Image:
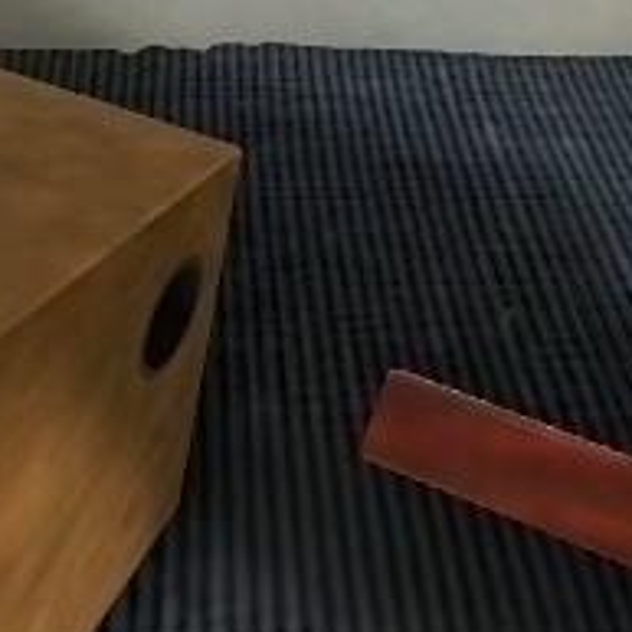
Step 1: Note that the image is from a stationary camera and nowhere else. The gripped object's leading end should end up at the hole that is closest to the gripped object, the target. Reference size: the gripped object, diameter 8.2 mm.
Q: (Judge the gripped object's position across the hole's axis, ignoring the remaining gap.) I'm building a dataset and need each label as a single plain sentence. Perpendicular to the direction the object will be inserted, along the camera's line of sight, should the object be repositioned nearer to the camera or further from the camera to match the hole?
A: It should be repositioned further from the camera.
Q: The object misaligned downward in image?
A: Yes
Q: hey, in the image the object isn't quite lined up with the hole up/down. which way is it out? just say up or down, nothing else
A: down
